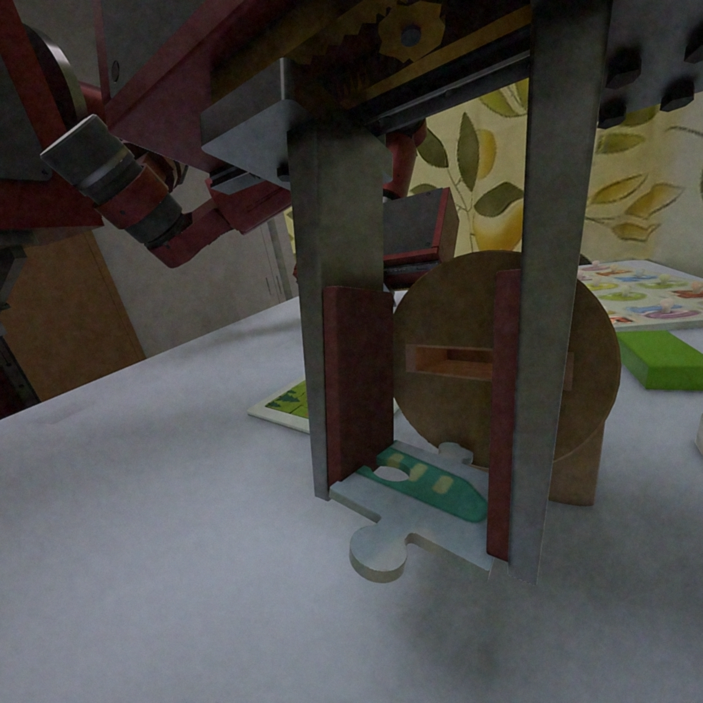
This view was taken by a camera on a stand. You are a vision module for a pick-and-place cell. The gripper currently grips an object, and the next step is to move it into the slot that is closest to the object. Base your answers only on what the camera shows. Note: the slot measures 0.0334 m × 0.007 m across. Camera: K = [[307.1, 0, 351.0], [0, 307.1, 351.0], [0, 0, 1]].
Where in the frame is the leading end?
[459, 447]
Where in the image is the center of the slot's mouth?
[475, 363]
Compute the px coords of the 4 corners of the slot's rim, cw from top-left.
[415, 346], [555, 354], [553, 385], [415, 370]
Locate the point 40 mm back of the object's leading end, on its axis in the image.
[392, 533]
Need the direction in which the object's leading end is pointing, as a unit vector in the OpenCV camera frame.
[0.56, -0.08, 0.82]
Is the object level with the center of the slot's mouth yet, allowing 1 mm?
Yes
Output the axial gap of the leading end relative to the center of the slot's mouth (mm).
0 mm
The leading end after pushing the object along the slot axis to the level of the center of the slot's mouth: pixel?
[460, 447]
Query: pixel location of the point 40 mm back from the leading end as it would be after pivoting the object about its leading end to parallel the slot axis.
[374, 532]
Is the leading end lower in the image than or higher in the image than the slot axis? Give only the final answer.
Lower
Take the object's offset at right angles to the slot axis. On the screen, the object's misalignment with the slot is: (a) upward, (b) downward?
(b) downward
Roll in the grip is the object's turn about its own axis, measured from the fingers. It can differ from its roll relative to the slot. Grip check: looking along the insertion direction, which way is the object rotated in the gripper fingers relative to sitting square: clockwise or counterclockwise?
Clockwise
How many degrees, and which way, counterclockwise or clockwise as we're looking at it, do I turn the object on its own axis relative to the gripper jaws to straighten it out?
7.1 degrees counterclockwise
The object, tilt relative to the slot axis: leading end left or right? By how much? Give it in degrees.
Left, 4.9°
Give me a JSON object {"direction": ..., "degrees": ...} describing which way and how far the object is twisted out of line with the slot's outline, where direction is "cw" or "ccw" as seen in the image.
{"direction": "cw", "degrees": 6.9}
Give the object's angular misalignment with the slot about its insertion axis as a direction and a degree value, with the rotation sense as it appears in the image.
clockwise 6.9 deg
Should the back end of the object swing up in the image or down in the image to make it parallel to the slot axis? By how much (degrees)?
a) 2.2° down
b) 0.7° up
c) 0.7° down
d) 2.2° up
a
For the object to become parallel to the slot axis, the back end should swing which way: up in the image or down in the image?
Down
